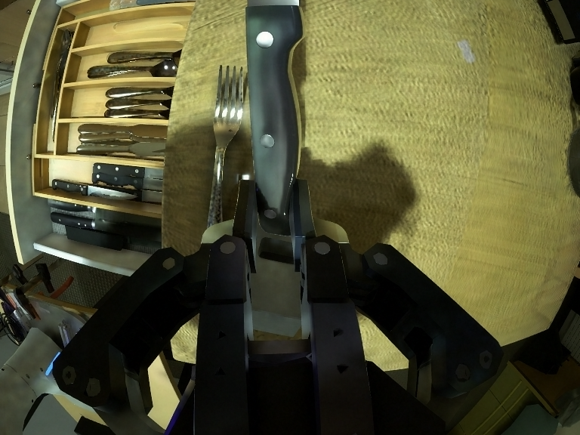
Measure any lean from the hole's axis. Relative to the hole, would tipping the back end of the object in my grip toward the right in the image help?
Yes
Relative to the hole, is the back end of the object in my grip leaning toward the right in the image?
No
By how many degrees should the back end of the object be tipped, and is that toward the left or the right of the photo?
8°, toward the right.
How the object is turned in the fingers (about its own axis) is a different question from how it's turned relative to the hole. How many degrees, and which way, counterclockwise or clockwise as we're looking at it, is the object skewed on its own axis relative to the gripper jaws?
14 degrees clockwise
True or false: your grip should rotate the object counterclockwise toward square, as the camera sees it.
True
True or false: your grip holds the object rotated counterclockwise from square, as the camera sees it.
False
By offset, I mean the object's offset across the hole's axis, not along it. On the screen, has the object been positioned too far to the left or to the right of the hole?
It has been positioned too far to the left.
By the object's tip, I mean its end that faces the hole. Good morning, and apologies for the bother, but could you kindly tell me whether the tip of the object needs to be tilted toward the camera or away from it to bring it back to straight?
Away
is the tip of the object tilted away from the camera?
no
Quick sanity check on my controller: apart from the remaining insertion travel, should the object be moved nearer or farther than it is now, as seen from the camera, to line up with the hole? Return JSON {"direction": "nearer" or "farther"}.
{"direction": "nearer"}
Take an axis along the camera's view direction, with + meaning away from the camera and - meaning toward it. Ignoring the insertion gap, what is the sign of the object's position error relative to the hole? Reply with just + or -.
+
